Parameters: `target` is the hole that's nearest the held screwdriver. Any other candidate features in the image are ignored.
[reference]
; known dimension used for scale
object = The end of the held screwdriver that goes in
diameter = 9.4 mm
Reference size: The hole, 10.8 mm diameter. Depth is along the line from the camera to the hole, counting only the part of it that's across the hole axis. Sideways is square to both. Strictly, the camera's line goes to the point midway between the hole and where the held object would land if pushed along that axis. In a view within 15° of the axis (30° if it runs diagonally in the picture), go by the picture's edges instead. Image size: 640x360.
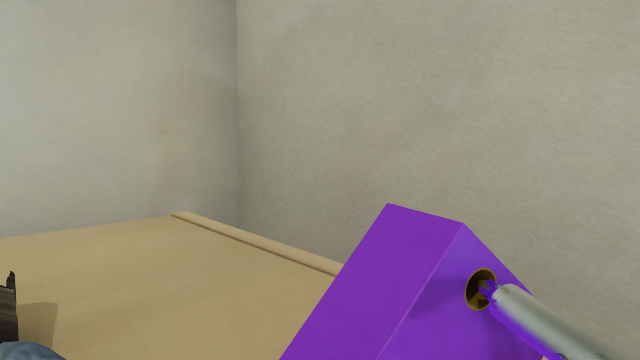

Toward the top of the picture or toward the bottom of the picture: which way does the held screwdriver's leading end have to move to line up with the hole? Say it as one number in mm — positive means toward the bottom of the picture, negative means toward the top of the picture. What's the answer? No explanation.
1.4

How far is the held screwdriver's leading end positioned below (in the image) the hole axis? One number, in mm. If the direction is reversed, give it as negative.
-1.4

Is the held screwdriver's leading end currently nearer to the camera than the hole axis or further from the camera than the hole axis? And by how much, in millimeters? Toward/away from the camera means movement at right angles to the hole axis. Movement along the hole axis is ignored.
Nearer, 3.1 mm

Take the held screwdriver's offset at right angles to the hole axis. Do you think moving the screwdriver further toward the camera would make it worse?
Yes

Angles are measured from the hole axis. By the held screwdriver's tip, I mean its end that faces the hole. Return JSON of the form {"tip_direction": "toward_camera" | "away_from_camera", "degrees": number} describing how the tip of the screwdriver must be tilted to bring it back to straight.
{"tip_direction": "toward_camera", "degrees": 9}

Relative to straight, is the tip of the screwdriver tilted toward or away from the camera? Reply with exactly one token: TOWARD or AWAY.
AWAY

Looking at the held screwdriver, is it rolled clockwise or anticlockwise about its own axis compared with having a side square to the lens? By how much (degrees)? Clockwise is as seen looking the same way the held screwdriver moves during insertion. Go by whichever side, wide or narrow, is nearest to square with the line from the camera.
Clockwise, 6°

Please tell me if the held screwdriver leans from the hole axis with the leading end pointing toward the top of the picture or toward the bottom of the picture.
Up

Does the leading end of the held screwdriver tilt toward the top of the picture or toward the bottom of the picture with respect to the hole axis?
Up

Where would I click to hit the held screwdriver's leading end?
(479, 282)

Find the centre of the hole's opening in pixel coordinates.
(481, 289)

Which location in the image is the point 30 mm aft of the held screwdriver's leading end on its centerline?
(560, 339)

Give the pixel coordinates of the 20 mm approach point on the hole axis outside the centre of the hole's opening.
(544, 315)

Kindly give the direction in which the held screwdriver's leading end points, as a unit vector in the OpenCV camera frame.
[-0.27, -0.21, 0.94]

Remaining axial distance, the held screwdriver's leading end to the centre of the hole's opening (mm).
1.4 mm

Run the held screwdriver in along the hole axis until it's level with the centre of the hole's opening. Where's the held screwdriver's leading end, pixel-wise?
(475, 281)
